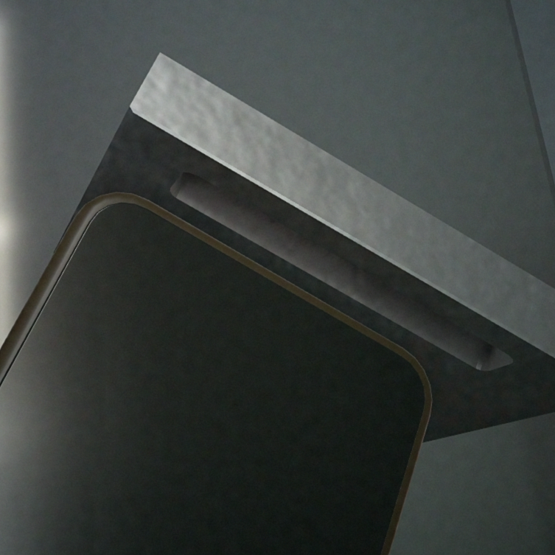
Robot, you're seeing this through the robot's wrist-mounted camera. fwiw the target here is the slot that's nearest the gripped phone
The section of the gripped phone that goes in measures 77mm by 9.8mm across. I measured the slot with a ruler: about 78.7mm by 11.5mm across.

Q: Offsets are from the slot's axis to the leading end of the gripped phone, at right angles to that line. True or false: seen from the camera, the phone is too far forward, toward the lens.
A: True
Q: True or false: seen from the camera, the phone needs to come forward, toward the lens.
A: False
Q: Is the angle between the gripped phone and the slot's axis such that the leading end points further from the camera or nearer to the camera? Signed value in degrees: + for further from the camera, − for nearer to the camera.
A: 0
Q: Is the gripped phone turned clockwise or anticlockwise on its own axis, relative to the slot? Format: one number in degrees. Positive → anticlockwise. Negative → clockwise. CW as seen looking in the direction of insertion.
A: -1
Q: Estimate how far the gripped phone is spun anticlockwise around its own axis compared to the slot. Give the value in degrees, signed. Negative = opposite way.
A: -1
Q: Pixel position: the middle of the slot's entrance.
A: [344, 277]
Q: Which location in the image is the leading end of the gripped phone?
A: [272, 281]
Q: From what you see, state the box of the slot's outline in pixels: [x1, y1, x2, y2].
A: [167, 168, 519, 372]
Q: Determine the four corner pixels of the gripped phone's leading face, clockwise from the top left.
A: [128, 182], [427, 358], [400, 367], [114, 202]
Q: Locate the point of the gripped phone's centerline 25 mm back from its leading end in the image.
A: [224, 395]
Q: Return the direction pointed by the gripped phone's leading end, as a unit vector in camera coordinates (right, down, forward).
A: [0.38, -0.82, 0.42]
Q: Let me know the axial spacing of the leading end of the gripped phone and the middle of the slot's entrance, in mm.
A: 10.0 mm
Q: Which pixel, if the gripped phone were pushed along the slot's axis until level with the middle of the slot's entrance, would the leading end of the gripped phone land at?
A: [290, 239]
